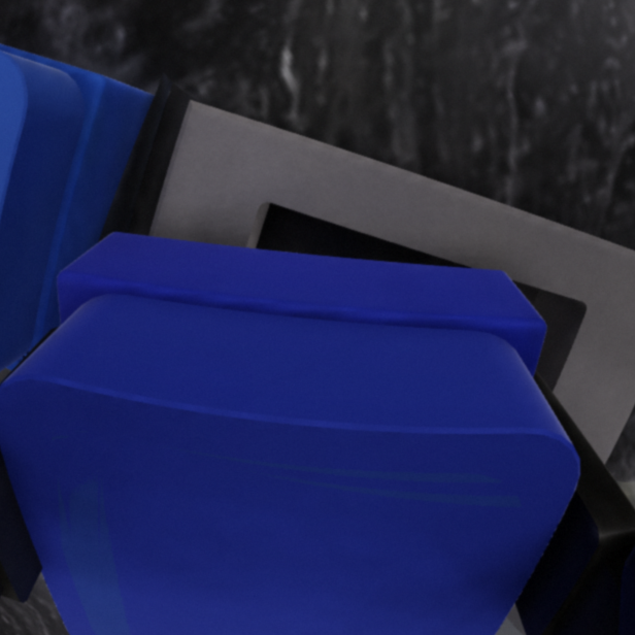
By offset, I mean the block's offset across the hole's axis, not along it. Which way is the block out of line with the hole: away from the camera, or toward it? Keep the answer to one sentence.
It is out of line toward the camera.
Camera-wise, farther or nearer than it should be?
Nearer
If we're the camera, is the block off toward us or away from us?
toward us
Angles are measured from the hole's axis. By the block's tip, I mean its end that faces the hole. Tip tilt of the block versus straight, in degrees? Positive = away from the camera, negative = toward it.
-9°
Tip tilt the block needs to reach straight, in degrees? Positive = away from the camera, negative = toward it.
+9°
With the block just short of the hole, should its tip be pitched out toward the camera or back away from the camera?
Back away from the camera
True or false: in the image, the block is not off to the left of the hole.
False
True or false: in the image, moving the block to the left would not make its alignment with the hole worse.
False
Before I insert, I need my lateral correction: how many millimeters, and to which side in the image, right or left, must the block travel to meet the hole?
15 mm, right
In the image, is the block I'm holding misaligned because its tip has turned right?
Yes
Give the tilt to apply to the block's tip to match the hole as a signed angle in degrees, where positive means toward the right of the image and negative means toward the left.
-2°
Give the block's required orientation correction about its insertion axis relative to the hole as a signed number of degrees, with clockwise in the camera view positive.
13°
